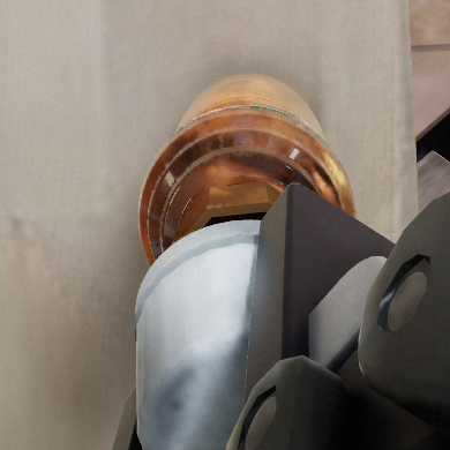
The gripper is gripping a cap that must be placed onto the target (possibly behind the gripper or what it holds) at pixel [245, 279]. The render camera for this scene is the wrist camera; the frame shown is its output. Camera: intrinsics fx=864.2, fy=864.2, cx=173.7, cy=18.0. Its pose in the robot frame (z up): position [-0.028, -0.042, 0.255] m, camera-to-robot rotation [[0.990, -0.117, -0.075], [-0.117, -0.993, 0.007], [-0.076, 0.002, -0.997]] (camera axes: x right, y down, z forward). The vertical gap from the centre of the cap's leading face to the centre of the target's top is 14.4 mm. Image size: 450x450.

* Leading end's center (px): x=245, y=312
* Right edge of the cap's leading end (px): x=356, y=307
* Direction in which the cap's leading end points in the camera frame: [0.00, -0.36, 0.93]
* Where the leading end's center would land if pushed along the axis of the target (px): x=245, y=279

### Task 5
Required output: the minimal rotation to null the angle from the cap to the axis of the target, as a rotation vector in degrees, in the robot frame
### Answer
[-21, -2, 0]

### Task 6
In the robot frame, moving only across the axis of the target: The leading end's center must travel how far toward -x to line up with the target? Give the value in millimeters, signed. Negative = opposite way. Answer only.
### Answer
-0.1

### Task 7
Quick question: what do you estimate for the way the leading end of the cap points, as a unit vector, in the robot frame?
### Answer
[-0.03, 0.36, -0.93]

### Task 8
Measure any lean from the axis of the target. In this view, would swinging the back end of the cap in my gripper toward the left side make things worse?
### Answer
No

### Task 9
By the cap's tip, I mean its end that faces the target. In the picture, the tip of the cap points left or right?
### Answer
left

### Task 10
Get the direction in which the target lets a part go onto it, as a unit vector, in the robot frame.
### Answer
[0.00, 0.00, -1.00]

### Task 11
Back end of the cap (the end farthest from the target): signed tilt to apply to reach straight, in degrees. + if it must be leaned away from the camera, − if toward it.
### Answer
-21°
